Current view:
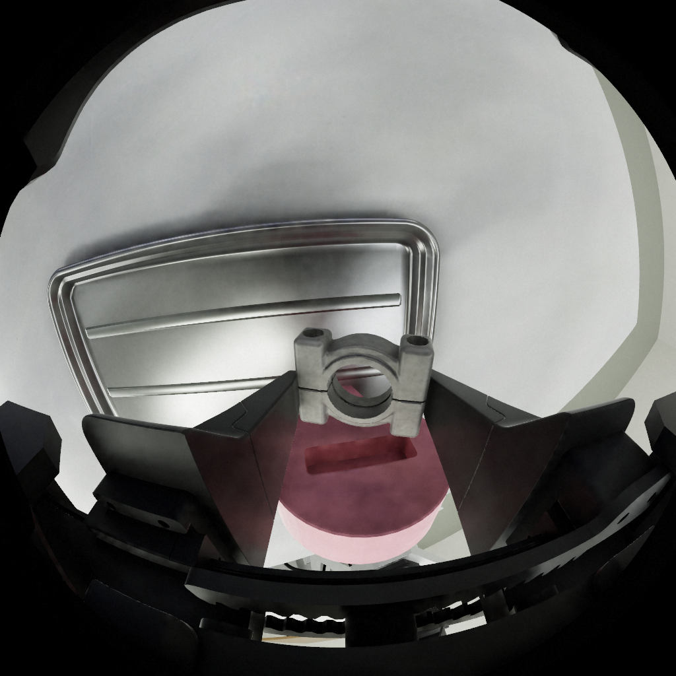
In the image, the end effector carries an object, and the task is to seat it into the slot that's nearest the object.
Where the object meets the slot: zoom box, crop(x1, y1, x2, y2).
crop(260, 330, 450, 520)
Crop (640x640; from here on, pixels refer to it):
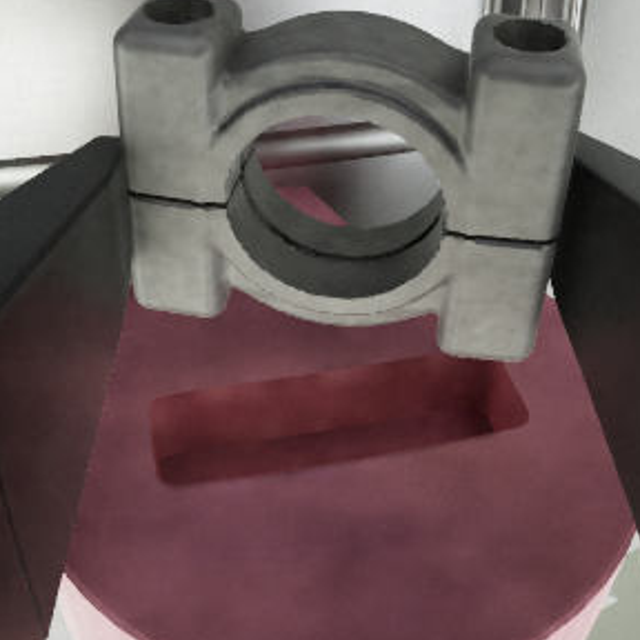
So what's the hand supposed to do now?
Twist the object 23° anticlockwise, as seen from its tail end. Then guide it straight in.
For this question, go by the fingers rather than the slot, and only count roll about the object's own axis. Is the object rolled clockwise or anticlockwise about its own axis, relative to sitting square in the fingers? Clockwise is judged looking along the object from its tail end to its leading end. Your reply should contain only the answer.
Clockwise
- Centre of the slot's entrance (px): (339, 414)
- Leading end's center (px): (337, 311)
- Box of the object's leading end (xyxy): [135, 252, 529, 370]
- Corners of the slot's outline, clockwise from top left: (145, 394), (490, 342), (535, 423), (157, 488)
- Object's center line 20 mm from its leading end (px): (345, 177)
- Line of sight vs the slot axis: 43°
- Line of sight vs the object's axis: 49°
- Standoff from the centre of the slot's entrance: 19.5 mm
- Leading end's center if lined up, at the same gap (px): (345, 308)
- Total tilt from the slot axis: 1°
